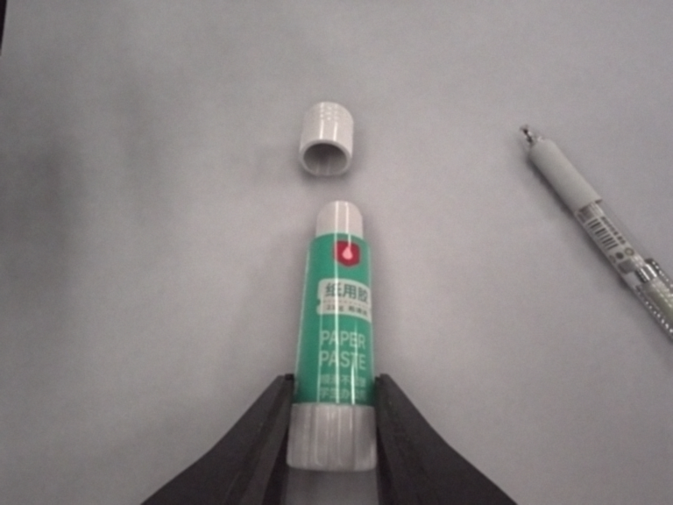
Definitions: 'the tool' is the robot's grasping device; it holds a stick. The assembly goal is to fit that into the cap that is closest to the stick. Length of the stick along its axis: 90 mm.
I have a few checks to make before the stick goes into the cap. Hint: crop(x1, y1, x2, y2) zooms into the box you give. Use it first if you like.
crop(160, 70, 490, 400)
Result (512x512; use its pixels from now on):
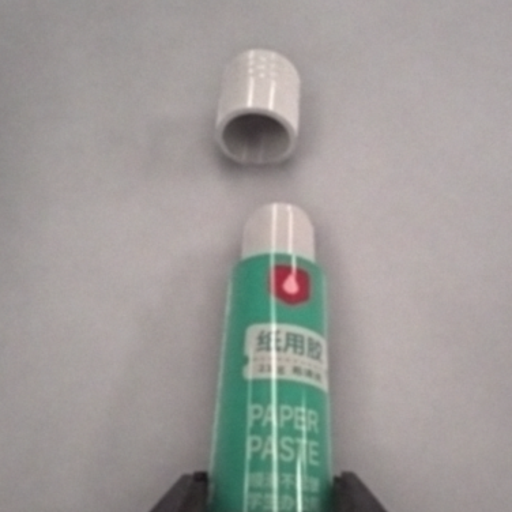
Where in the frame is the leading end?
(279, 223)
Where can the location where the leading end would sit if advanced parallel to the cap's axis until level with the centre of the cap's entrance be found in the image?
(283, 146)
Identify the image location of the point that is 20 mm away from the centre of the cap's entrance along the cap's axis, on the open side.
(251, 191)
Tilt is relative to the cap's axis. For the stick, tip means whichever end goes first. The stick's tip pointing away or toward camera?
away
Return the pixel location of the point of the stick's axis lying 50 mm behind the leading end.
(273, 396)
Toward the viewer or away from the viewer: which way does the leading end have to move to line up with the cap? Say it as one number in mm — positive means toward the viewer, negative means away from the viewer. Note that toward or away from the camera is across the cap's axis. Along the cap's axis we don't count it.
1.7
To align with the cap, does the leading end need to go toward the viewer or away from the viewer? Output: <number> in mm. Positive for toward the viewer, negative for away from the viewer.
1.7
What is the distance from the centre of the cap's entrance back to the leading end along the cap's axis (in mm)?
29.1 mm
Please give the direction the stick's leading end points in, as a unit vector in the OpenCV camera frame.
[0.03, -0.85, 0.53]
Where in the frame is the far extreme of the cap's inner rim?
(255, 162)
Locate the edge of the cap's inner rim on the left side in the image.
(222, 136)
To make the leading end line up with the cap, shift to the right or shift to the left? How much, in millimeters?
Left, 8.7 mm
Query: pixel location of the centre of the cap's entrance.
(256, 139)
